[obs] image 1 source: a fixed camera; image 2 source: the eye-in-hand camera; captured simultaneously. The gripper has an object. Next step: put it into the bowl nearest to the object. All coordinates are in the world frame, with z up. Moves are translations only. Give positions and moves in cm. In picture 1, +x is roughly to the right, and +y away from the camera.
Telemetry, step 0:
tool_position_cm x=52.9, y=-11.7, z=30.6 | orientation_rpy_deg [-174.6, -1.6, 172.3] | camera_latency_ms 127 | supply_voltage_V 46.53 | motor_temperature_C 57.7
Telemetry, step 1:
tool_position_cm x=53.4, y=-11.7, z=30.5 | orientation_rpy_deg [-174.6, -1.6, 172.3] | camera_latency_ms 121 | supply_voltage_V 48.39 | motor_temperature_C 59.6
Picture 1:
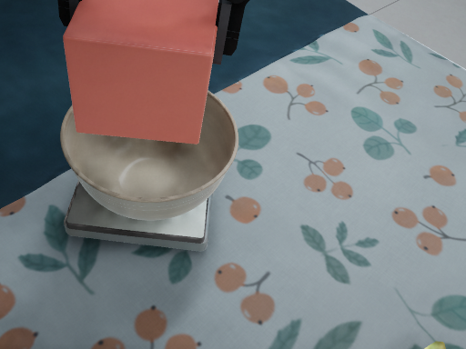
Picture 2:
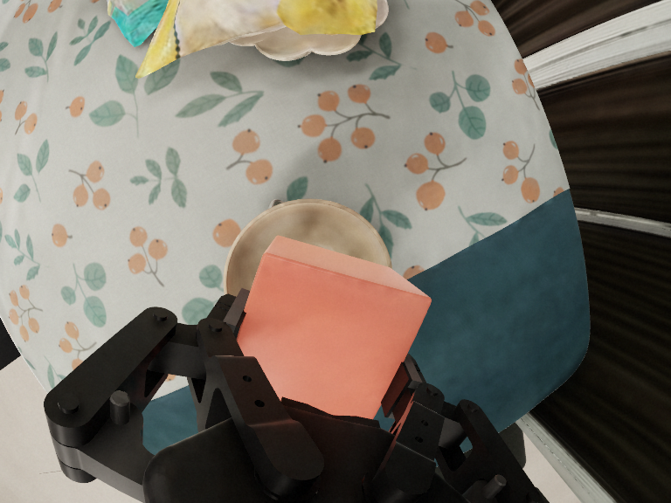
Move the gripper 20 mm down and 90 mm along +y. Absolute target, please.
x=53.4, y=-2.7, z=28.5
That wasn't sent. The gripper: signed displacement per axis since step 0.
x=0.5, y=0.0, z=-0.1
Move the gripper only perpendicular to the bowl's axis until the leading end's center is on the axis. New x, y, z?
x=53.6, y=-12.3, z=30.5
